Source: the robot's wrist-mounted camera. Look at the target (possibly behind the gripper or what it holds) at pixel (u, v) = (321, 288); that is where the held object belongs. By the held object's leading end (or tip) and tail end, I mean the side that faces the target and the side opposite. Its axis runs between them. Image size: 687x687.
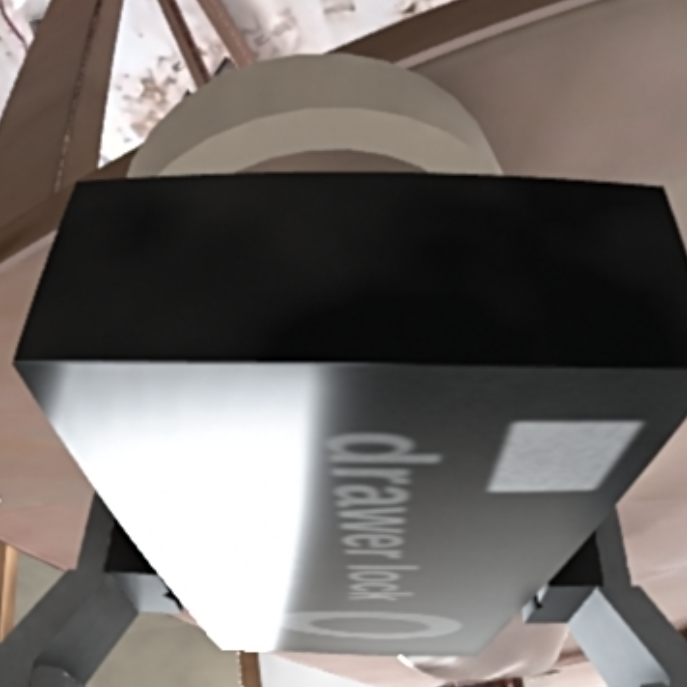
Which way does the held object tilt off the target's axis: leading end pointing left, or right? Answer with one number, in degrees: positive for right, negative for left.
9.4
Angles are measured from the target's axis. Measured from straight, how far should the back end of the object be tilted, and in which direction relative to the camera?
4.7°, toward the camera
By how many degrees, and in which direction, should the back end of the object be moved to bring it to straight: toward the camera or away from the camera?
4.7°, toward the camera
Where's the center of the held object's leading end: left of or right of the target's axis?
left
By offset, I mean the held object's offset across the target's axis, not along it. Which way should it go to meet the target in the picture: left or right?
Right
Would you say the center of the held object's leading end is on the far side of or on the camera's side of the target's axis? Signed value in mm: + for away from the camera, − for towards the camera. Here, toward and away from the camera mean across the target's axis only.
-0.9
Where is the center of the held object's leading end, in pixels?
(344, 490)
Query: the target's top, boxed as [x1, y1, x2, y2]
[111, 108, 522, 406]
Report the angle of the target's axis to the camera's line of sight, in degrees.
46.6 degrees
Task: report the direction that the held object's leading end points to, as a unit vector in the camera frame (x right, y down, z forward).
[0.01, -0.86, 0.52]
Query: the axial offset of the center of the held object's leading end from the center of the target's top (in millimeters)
49.8 mm
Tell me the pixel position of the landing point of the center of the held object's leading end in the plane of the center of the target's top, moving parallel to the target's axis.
(315, 286)
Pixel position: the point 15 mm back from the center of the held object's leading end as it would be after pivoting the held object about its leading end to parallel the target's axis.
(356, 569)
